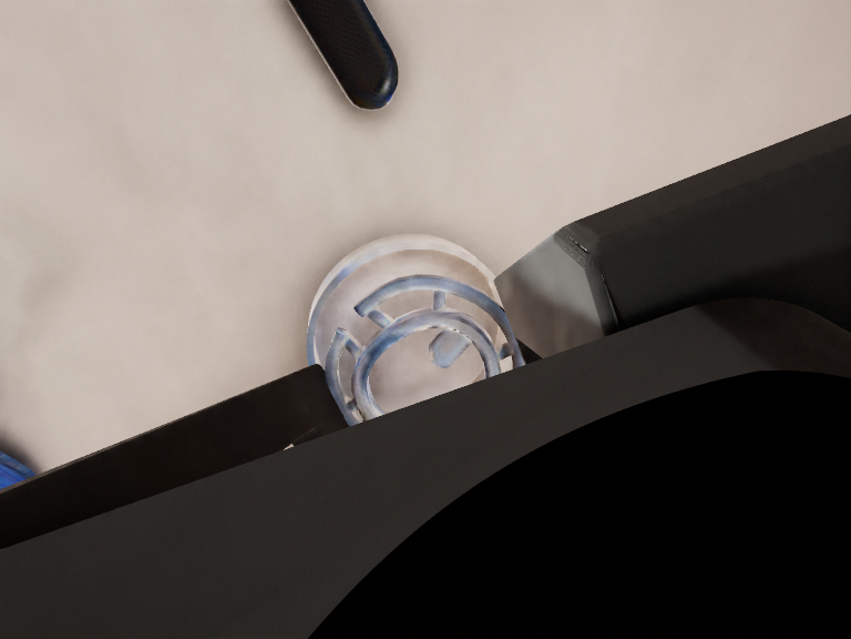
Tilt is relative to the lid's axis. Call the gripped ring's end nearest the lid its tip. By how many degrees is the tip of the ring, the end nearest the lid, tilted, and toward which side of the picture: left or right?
10° to the right

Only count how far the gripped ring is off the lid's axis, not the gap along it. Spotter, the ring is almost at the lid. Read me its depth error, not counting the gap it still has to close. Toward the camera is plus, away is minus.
+2.7 mm
